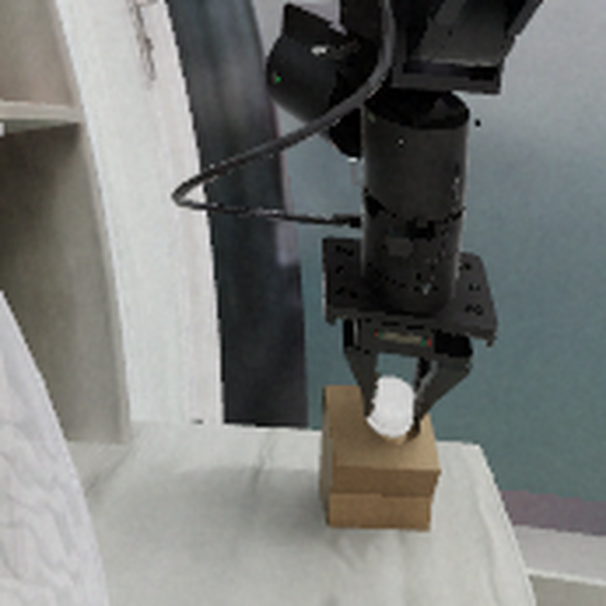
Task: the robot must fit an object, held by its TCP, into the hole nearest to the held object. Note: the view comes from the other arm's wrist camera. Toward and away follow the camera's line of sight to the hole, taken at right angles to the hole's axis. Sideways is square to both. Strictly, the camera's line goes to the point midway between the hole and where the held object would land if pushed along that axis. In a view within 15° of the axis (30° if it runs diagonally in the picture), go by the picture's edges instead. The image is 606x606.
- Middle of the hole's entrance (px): (395, 421)
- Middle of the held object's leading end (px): (388, 417)
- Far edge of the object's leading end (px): (391, 399)
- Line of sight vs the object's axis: 46°
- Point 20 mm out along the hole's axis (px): (399, 399)
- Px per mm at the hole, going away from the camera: 1.1
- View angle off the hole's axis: 46°
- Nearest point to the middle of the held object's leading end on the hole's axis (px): (398, 408)
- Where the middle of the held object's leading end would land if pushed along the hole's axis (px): (386, 431)
